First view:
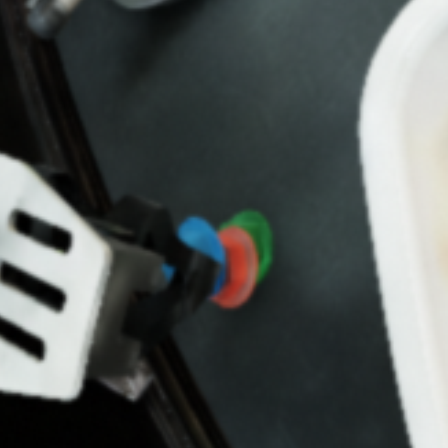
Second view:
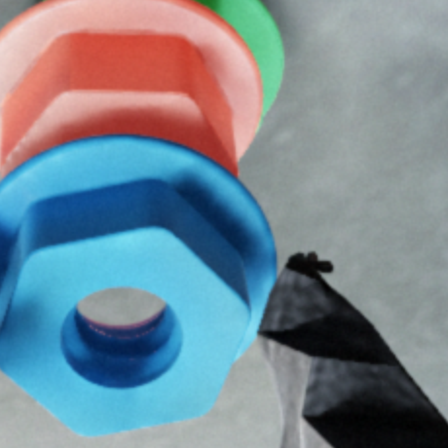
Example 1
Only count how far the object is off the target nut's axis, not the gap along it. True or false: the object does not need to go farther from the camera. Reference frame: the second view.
True

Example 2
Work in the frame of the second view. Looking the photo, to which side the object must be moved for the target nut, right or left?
Right

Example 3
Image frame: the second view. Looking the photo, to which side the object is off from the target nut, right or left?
Left

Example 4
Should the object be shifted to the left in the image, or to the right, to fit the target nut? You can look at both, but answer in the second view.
It should be shifted to the right.

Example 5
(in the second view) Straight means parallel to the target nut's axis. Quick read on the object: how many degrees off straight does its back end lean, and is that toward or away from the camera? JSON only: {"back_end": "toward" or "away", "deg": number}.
{"back_end": "toward", "deg": 16.6}
